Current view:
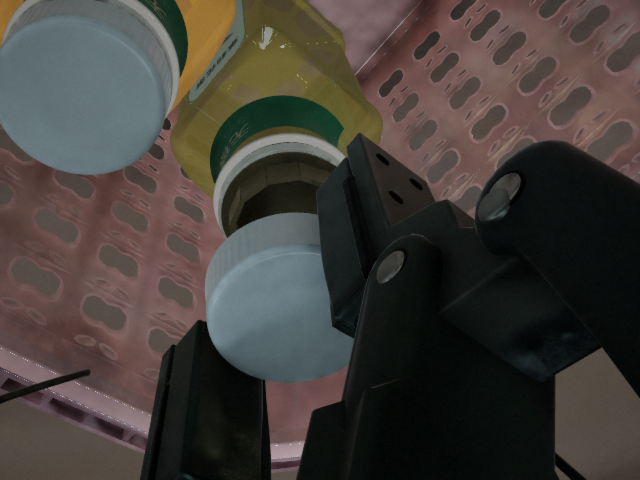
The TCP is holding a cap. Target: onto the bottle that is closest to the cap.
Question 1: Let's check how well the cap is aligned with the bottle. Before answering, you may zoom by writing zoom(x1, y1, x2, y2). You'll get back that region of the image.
zoom(150, 80, 450, 380)
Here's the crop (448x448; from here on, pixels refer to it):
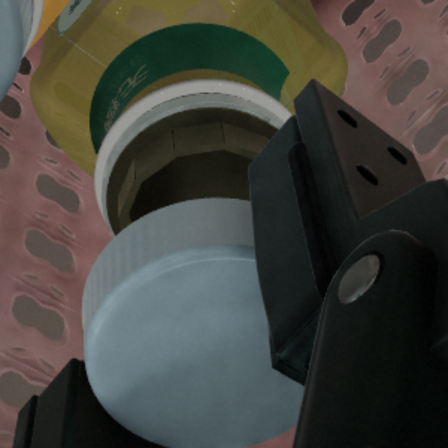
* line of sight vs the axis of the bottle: 33°
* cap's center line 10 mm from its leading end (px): (216, 347)
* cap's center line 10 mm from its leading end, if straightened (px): (217, 347)
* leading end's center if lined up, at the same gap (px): (228, 327)
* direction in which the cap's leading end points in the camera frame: [-0.11, -0.55, 0.83]
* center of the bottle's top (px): (212, 226)
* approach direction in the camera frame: [-0.12, -0.55, 0.83]
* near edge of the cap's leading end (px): (194, 198)
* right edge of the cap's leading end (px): (336, 287)
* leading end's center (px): (211, 306)
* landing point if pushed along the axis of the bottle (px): (197, 205)
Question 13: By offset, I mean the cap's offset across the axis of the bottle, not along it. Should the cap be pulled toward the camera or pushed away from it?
pushed
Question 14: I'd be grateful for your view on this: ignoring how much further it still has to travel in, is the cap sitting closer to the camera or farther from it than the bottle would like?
closer
